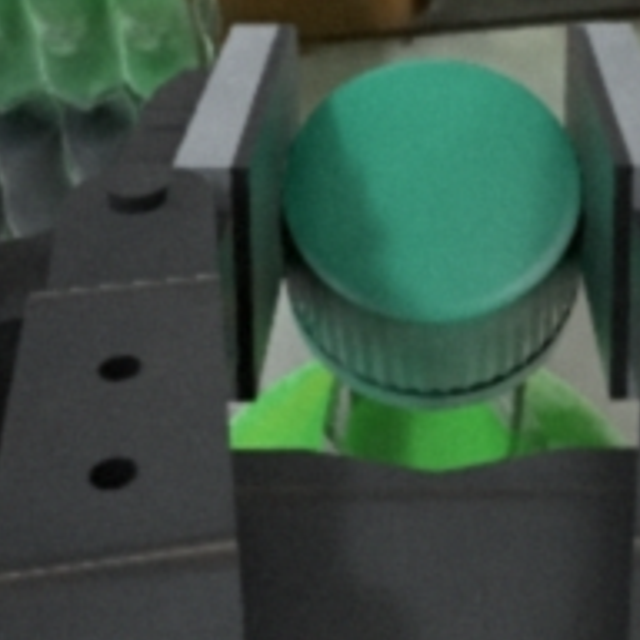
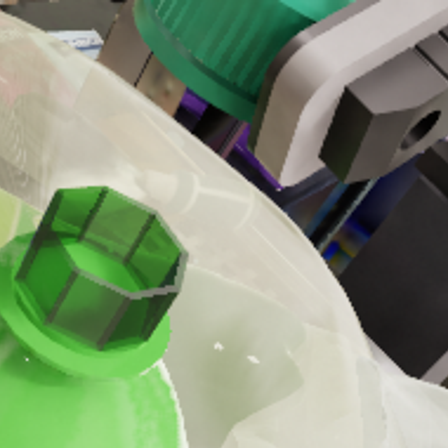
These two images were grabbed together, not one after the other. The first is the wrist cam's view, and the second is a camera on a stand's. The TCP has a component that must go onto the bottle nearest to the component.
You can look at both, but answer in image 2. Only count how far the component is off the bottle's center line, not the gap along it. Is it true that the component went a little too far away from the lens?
Yes
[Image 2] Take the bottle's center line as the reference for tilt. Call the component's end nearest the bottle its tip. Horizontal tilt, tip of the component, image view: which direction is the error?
Left
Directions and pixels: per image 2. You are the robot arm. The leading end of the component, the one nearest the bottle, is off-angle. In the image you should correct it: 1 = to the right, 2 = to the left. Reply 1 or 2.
1
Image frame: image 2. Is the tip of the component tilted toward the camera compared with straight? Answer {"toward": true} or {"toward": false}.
{"toward": true}
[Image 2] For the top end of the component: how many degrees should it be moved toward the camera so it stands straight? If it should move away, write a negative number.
+2°
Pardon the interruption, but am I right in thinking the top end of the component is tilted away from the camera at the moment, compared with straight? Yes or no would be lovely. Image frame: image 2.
Yes
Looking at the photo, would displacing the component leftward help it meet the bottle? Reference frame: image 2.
Yes
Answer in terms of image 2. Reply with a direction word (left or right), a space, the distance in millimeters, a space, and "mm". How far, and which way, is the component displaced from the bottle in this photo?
right 1 mm
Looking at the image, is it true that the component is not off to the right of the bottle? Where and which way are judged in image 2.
No
